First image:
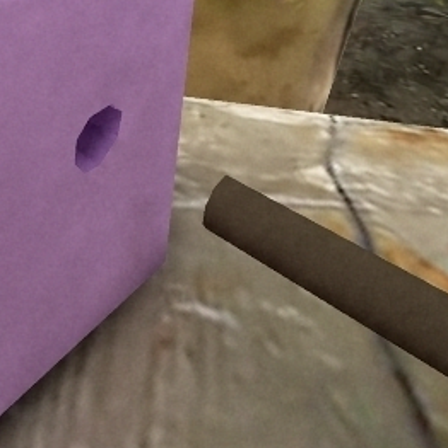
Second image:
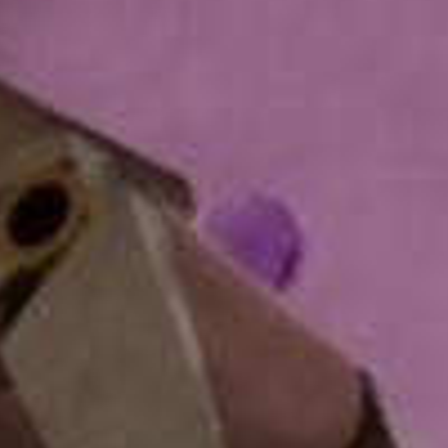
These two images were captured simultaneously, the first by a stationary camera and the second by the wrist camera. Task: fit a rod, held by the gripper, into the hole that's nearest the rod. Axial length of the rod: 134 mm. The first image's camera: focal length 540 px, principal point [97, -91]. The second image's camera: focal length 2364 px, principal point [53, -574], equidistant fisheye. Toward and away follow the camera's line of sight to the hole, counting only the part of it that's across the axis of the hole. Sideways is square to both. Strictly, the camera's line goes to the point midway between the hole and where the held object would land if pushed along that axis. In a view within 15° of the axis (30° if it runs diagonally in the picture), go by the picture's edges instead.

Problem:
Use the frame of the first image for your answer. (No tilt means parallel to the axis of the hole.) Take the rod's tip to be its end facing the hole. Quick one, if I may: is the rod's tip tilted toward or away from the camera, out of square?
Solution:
Toward
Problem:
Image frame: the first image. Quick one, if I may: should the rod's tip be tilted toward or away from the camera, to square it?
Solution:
Away
